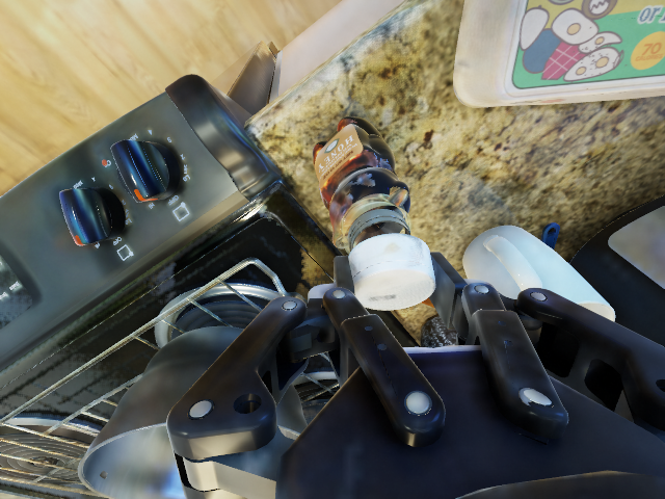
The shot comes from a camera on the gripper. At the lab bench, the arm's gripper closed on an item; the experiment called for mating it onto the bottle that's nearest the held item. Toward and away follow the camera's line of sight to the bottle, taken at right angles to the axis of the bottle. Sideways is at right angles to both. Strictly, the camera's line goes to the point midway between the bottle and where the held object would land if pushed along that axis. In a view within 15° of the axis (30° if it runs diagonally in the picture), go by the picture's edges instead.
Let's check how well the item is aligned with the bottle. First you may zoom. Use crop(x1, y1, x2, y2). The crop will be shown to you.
crop(320, 210, 440, 330)
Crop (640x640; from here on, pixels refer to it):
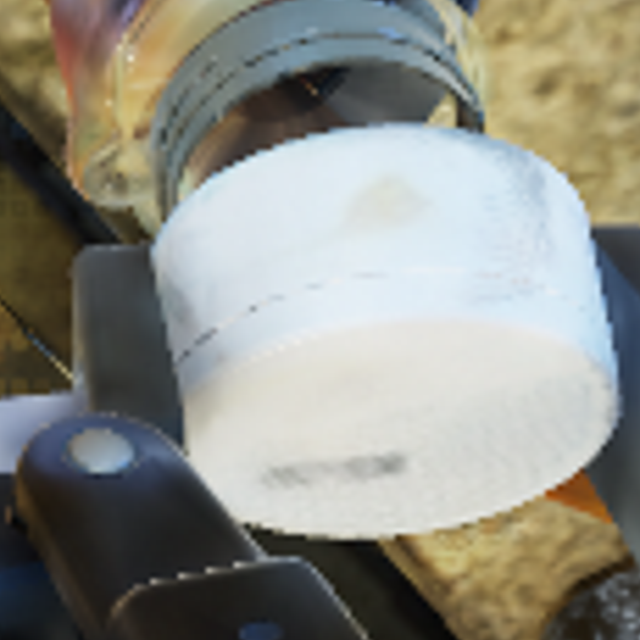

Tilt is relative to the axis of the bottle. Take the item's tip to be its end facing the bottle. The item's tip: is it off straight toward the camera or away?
Toward, by 13°.

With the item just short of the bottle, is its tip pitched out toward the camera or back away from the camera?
Out toward the camera

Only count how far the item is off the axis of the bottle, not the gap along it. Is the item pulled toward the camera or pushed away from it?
pulled

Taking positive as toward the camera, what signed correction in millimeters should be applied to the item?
-2.9 mm

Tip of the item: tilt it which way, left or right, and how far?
10° to the left

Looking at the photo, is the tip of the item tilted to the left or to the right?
To the right.

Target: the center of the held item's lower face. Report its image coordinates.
[363, 261]

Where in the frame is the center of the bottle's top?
[330, 194]

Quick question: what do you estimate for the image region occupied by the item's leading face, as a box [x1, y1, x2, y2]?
[146, 122, 586, 375]

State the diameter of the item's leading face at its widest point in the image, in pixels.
442 px

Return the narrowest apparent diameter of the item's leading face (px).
246 px

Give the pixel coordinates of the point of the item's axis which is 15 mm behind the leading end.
[385, 400]

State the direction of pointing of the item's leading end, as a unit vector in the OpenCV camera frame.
[-0.03, -0.80, 0.60]

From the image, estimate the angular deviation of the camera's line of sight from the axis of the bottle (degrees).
40 degrees

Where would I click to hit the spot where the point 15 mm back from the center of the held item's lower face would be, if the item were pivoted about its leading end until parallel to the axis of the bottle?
[404, 369]

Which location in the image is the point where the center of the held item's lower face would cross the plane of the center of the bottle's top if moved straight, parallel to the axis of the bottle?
[329, 171]
